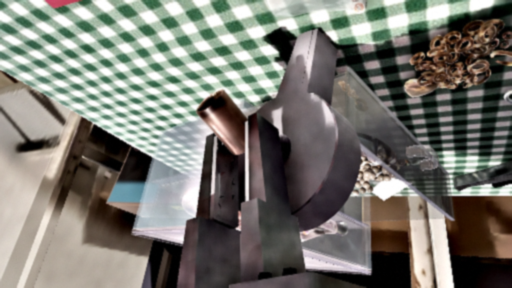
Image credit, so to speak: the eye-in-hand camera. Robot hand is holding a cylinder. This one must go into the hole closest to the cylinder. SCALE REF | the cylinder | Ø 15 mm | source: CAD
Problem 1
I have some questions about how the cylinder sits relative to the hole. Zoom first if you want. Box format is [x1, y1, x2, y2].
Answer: [190, 70, 320, 200]
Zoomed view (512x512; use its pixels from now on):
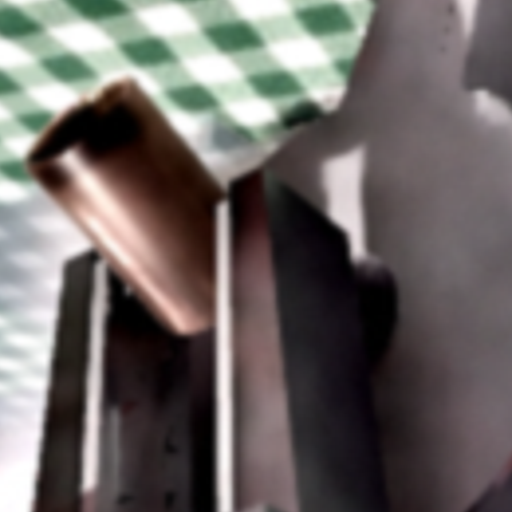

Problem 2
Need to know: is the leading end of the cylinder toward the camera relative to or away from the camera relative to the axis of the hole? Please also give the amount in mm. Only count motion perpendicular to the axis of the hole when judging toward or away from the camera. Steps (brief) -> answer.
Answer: Leading end at (221, 291), hole at (335, 324)
Gap along the axis ≈ 12.0 mm
Pushed straight in, it lands at (292, 329)
Its miss has a component of 35.3 px away from the camera
Scale that way ≈ 5.71 px/mm
Offset = 35.3 / 5.71 = 6.2 mm
Answer: Away, 6.2 mm

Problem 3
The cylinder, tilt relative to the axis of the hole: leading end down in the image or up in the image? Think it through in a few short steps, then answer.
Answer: Leading end at (221, 291)
20 mm back along its center line: (110, 160)
If it were straight, that would be at (87, 217)
The difference has a component of 62.1 px up in the image
At about 9.53 px/mm, that's 62.1 / 9.53 = 6.5 mm
Its back end leans asin(6.5 / 20) = 19° that way, so its leading end points down in the image
Answer: Down

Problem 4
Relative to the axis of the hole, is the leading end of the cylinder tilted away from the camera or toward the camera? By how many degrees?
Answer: Toward, 13 degrees
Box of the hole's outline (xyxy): [276, 252, 398, 399]
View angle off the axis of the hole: 47 degrees
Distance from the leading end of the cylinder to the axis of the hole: 6.8 mm
